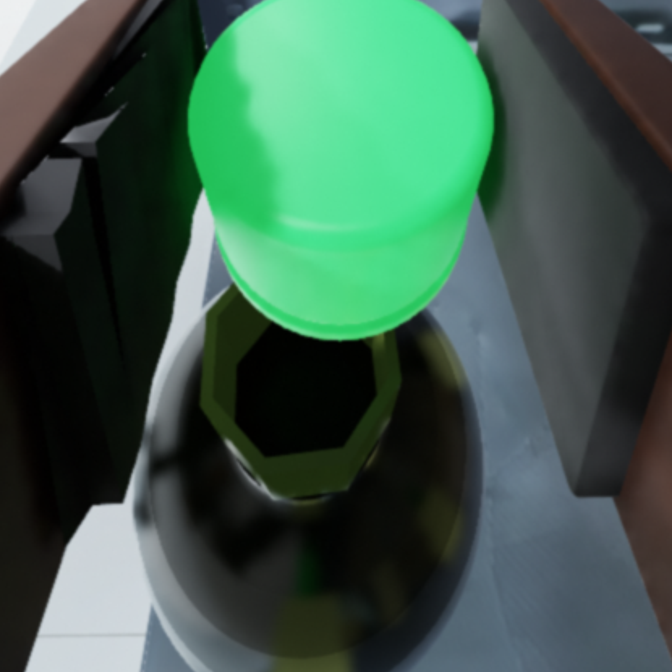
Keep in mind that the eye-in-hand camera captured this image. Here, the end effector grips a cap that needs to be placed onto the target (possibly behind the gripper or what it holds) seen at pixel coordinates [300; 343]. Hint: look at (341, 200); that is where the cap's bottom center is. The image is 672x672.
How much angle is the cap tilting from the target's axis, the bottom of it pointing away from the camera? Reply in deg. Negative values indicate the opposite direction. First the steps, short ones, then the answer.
If it were straight, the cap would be seen about 27° from end-on
It's seen about 23° from end-on
Its upper end leans 27 - 23 = 4° nearer to the camera, so its bottom points further from the camera
Answer: 4
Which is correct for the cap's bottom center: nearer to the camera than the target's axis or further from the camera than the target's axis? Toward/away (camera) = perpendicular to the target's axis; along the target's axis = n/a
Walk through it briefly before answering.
Bottom at (341, 200), target at (300, 343)
Gap along the axis ≈ 11.4 mm
Pushed straight on, it lands at (340, 240)
Its miss has a component of 100.4 px further from the camera
Scale that way ≈ 8.29 px/mm
Offset = 100.4 / 8.29 = 12.1 mm
Answer: Further
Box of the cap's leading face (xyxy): [217, 94, 463, 341]
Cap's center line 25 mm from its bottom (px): (341, 86)
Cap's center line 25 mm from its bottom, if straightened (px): (343, 73)
